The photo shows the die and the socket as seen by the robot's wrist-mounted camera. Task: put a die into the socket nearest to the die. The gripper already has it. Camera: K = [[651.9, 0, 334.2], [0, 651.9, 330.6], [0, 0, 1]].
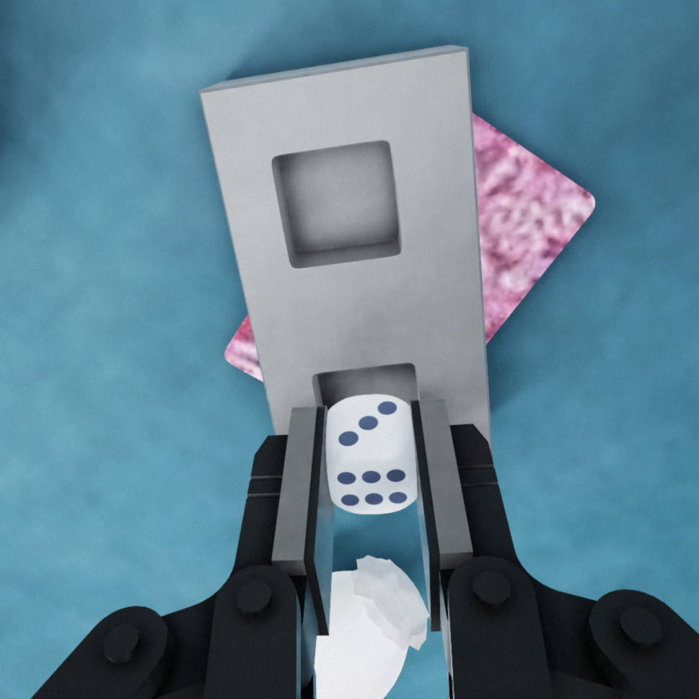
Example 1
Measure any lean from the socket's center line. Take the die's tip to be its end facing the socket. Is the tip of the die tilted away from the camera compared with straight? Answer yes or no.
no
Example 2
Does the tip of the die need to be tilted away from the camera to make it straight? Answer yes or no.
yes
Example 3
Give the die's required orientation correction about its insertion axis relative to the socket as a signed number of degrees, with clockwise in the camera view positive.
-2°
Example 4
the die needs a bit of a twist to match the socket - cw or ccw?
ccw
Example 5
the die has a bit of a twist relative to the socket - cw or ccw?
cw
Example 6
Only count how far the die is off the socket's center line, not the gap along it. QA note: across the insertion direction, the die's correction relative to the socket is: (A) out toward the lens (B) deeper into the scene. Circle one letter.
B
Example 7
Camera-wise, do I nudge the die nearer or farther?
farther
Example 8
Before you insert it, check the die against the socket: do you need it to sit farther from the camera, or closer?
Farther
